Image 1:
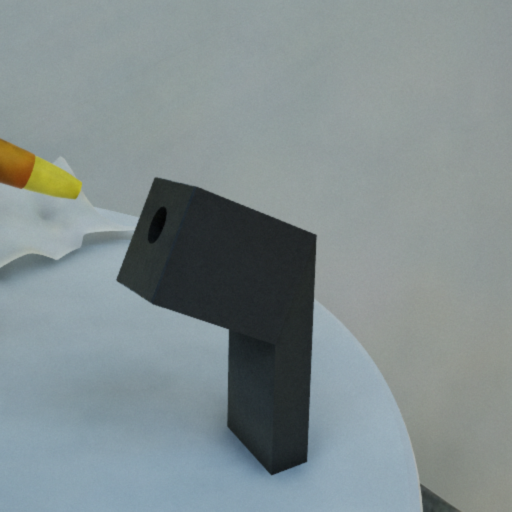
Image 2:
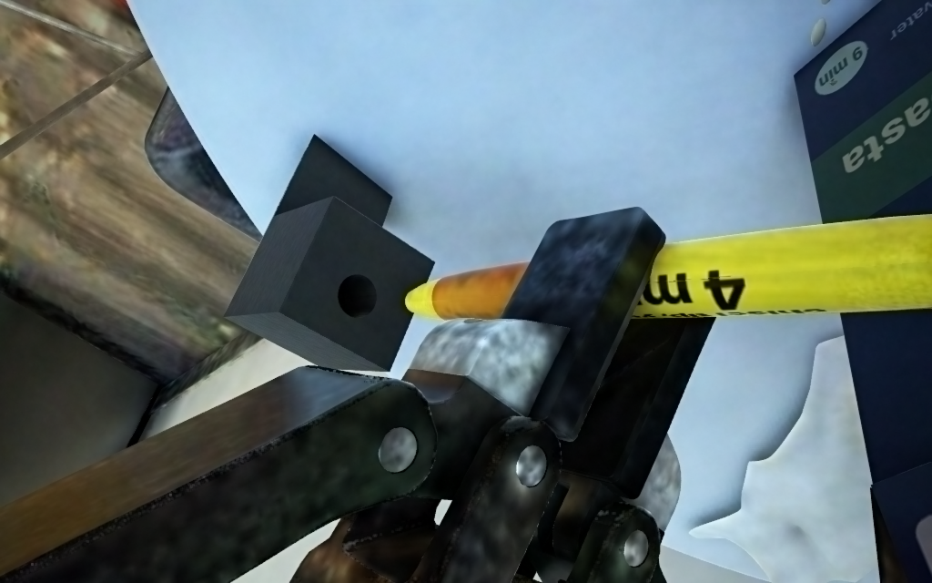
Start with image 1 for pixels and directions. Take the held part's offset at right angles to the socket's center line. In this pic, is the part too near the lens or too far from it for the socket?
Too far
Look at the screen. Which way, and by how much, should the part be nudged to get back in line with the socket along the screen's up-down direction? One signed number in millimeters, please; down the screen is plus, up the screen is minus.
+1.2 mm
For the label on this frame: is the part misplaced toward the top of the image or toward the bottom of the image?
Top
